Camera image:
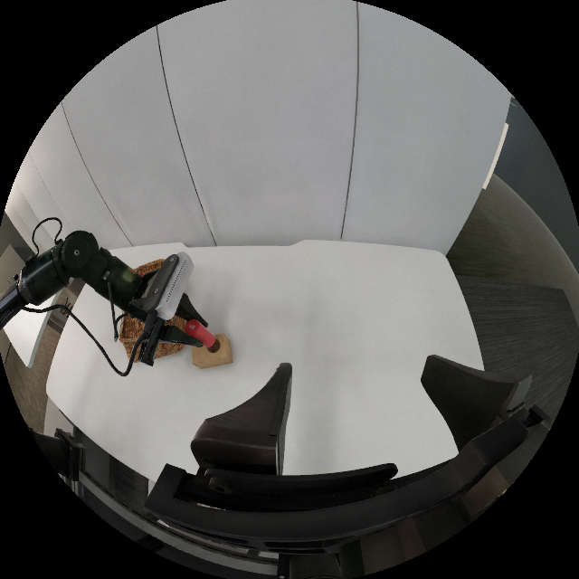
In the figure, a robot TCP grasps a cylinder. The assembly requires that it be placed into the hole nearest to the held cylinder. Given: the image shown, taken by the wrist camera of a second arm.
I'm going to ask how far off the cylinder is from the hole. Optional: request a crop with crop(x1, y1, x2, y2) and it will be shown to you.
crop(160, 280, 260, 380)
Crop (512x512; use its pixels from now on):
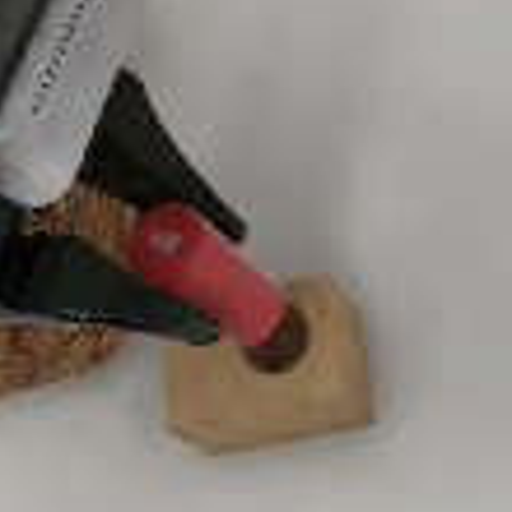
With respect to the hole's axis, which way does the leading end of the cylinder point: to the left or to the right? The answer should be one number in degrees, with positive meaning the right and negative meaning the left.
+5
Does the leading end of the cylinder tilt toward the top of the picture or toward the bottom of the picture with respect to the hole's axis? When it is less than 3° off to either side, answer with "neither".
neither
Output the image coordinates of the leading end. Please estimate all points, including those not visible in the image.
x=249, y=309
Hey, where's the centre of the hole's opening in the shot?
x=274, y=337
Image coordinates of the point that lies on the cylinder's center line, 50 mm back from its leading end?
x=178, y=251
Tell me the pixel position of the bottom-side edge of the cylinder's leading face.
x=242, y=347
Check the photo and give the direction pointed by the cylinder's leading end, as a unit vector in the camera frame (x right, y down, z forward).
[0.13, 0.57, 0.81]
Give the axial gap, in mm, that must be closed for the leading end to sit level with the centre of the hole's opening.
Can't tell exactly at this size: roughly 16 to 59 mm. A closer look would help.
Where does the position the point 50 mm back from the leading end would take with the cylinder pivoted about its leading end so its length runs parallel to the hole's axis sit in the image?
x=189, y=251
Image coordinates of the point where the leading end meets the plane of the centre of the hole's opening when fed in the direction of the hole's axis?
x=285, y=343
